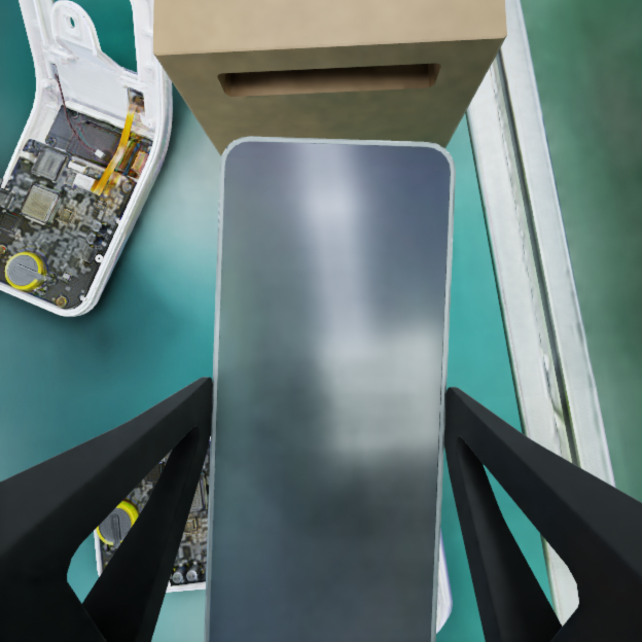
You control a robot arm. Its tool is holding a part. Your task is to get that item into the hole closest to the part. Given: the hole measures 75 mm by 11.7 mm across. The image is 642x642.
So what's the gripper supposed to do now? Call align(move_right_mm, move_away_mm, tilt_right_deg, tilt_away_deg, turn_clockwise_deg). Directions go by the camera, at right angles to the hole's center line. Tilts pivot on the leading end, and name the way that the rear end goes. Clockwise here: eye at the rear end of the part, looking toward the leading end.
align(-2.6, 8.3, 4, -5, -1)

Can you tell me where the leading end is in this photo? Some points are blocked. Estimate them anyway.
(338, 144)

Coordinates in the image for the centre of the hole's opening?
(328, 80)

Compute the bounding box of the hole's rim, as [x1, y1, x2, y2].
[215, 62, 442, 97]

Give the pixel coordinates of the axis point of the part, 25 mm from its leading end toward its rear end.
(335, 223)

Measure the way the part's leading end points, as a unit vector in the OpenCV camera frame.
[0.04, -1.00, -0.01]

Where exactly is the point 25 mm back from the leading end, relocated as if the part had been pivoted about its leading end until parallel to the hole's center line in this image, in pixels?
(340, 221)

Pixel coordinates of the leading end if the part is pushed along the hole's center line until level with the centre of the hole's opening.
(336, 62)
